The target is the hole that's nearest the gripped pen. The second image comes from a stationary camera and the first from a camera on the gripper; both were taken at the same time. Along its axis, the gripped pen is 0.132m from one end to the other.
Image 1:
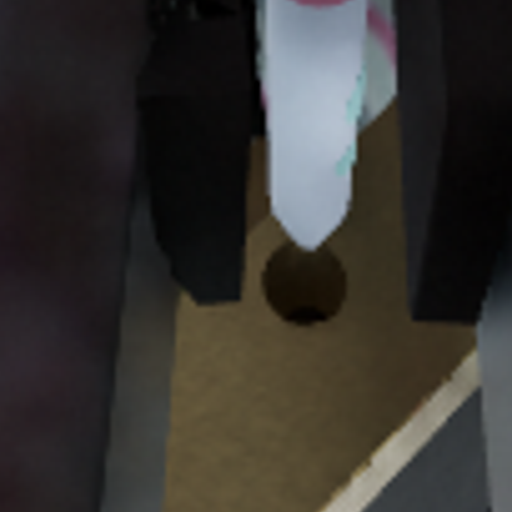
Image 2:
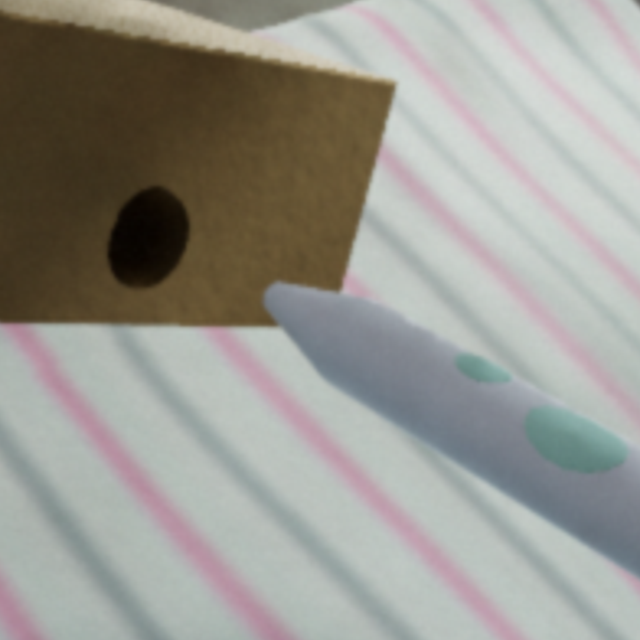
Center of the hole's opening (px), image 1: (304,282)
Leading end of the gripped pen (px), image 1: (307,236)
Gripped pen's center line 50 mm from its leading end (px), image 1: (316,31)
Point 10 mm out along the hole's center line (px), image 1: (303,261)
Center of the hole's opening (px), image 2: (149,238)
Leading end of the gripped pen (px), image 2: (275,296)
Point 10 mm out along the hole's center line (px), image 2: (210,267)
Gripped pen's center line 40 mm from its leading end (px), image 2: (581,477)
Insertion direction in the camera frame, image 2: [-0.65, -0.29, 0.71]
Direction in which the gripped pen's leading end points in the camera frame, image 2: [-0.58, -0.33, 0.75]
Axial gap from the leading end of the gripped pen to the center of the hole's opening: 20.2 mm
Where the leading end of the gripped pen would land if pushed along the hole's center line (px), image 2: (146,234)
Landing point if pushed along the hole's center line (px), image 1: (309,281)
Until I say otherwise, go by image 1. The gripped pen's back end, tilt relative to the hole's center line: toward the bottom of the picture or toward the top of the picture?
Up
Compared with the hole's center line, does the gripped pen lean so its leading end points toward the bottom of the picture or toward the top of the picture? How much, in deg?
Down, 5°
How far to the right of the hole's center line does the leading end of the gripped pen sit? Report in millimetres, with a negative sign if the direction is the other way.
+0.7
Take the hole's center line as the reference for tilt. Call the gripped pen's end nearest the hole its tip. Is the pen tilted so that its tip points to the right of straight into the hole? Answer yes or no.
no
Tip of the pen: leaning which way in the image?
Left
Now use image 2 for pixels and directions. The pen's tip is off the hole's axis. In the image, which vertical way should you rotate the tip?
Down
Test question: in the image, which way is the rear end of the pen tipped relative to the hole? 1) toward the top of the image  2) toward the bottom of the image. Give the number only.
2
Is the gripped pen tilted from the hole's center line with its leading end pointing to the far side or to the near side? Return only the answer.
Far side
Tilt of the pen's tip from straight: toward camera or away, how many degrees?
Away, 3°
